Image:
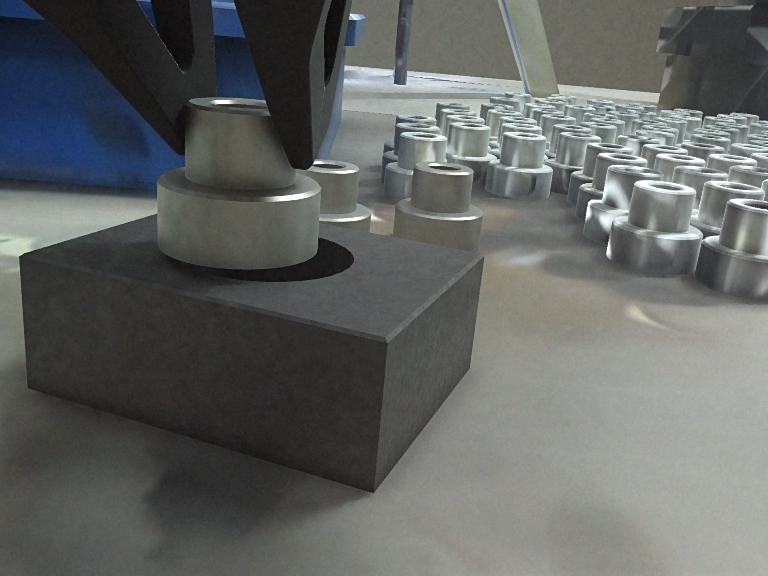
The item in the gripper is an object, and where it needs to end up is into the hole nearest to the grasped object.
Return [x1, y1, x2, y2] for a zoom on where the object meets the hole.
[60, 60, 440, 440]
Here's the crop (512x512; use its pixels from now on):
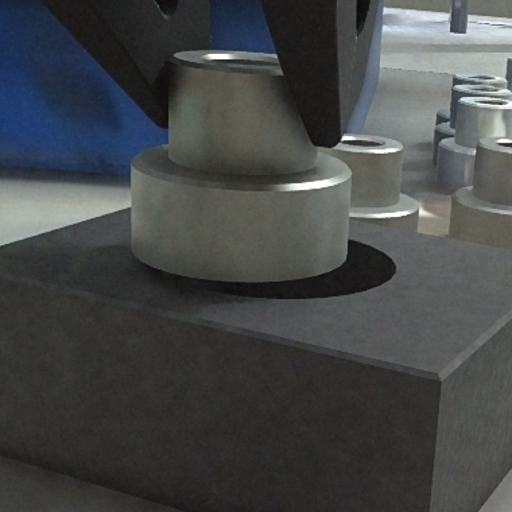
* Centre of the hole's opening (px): (276, 260)
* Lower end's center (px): (241, 249)
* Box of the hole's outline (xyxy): [153, 228, 395, 299]
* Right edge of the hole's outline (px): (395, 264)
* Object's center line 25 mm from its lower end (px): (246, 67)
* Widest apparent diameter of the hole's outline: 243 px
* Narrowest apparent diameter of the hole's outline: 70 px
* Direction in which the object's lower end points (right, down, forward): [-0.08, 0.94, 0.32]
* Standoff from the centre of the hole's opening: 2.0 mm
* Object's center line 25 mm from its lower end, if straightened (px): (246, 67)
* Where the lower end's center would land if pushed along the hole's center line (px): (240, 263)
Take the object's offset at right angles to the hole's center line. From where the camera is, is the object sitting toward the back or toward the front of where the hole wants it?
front
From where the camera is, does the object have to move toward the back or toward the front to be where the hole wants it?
back
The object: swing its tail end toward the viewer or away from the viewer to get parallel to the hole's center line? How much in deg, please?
0°
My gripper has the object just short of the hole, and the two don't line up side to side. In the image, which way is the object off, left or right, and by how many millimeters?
Left, 5.0 mm
